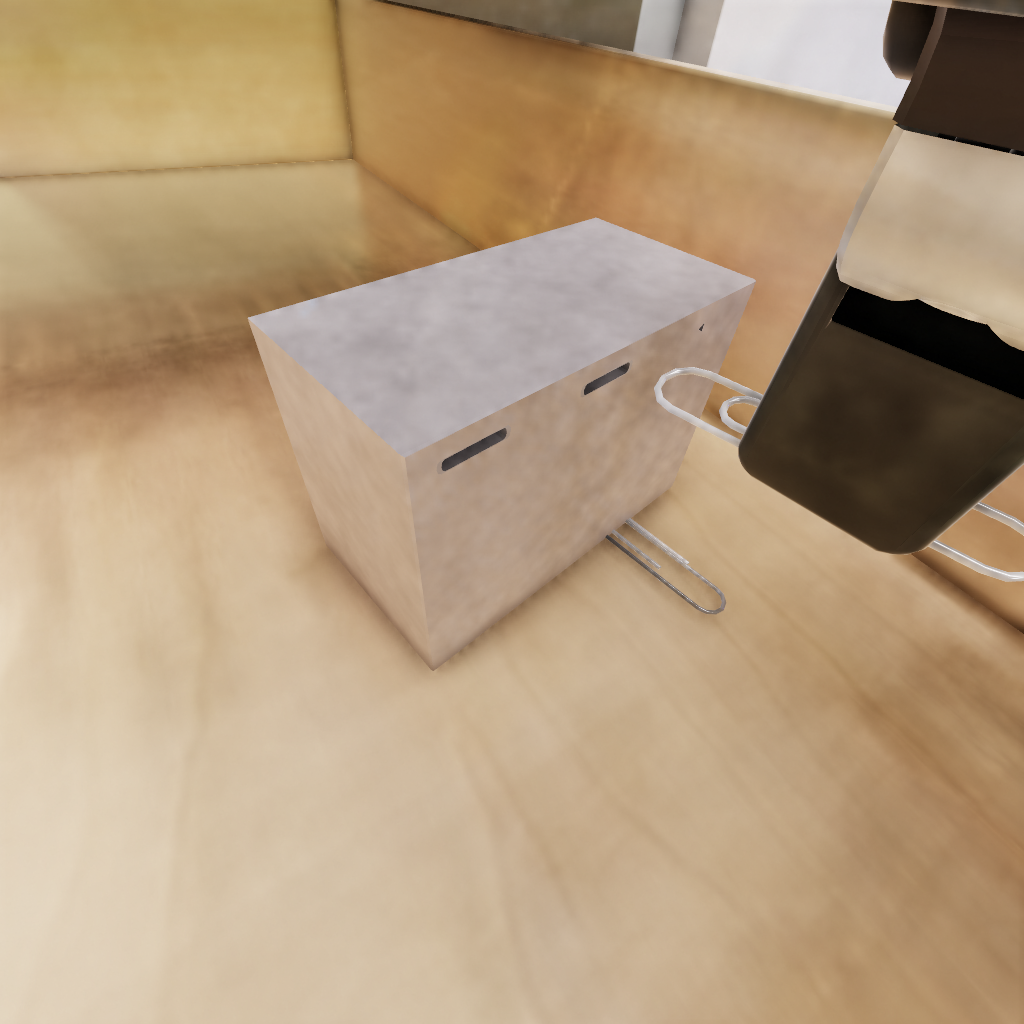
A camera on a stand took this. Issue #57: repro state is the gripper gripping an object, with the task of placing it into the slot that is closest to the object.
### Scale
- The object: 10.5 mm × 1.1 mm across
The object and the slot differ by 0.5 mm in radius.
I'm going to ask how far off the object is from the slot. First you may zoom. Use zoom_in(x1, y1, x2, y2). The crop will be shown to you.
zoom_in(590, 260, 850, 520)
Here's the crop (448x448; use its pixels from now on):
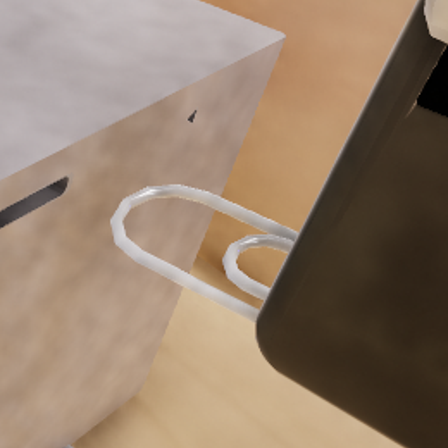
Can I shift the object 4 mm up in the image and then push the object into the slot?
No. That move goes the wrong way. Swing the object's tail end 2 degrees down in the image, pivoting on its leading end. Turn it 12 degrees clockwise, as seen from its tail end. Move the object 4 mm down in the image. Then guide it straight in.
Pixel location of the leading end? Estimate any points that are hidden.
[122, 201]
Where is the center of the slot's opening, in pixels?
[30, 203]
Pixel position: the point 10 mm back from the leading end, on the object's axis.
[222, 250]
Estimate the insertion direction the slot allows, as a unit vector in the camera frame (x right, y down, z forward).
[-0.68, -0.57, 0.47]
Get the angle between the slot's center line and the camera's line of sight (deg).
62
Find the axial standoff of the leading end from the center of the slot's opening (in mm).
8
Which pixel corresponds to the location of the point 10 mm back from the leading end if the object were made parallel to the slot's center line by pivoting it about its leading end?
[219, 254]
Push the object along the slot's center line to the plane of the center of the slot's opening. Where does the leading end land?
[51, 163]
